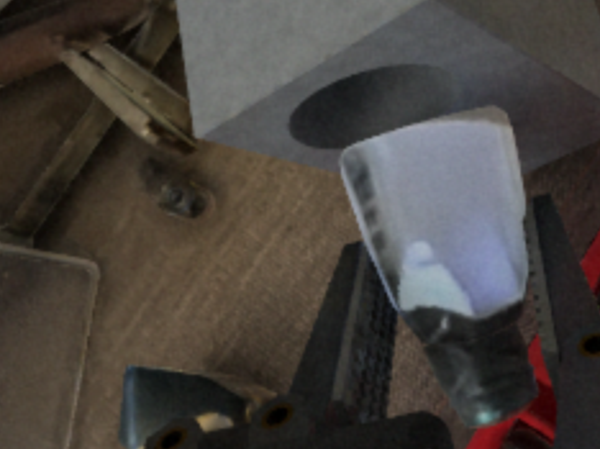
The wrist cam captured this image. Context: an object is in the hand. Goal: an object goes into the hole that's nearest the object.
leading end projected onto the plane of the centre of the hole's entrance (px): x=413, y=101
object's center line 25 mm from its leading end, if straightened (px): x=443, y=224
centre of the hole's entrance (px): x=375, y=110
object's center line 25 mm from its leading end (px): x=447, y=227
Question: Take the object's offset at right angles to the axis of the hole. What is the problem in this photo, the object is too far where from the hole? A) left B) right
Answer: B
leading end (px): x=419, y=128
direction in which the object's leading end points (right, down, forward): [-0.27, -0.96, 0.02]
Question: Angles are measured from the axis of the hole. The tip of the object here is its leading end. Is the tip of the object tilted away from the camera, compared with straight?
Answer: No
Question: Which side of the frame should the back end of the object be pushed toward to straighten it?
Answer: Left
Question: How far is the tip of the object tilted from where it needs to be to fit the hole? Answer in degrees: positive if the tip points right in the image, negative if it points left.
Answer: -2°
